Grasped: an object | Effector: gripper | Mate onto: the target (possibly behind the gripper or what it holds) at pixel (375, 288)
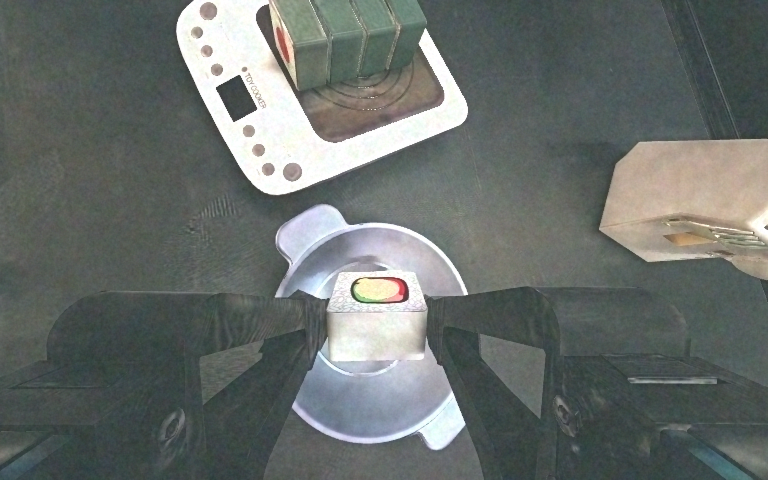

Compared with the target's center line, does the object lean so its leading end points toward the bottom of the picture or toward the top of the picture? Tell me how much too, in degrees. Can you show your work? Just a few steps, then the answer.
Leading end at x=377, y=293
50 mm back along its center line: x=378, y=354
If it were straight, that would be at x=405, y=297
The difference has a component of 57.7 px toward the bottom of the picture
At about 2.67 px/mm, that's 57.7 / 2.67 = 21.6 mm
Its rear end leans asin(21.6 / 50) = 26° that way, so its leading end points toward the top of the picture
Answer: Up, 26 deg

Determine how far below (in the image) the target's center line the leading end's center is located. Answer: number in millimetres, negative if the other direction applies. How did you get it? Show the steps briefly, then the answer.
Leading end at x=377, y=293, target at x=375, y=288
Gap along the axis ≈ 11.4 mm
Pushed straight on, it lands at x=373, y=292
Its miss has a component of 3.8 px toward the bottom of the picture
Scale that way ≈ 1.64 px/mm
Offset = 3.8 / 1.64 = 2.3 mm
Answer: 2.3

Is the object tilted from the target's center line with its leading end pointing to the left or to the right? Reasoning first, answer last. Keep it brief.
Leading end at x=377, y=293
50 mm back along its center line: x=378, y=354
If it were straight, that would be at x=405, y=297
The difference has a component of 23.3 px to the left
At about 2.46 px/mm, that's 23.3 / 2.46 = 9.5 mm
Its rear end leans asin(9.5 / 50) = 11° that way, so its leading end points to the right
Answer: Right

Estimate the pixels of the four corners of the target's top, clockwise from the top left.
x=345, y=273, x=401, y=269, x=404, y=303, x=347, y=309

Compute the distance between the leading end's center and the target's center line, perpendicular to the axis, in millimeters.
2.7 mm
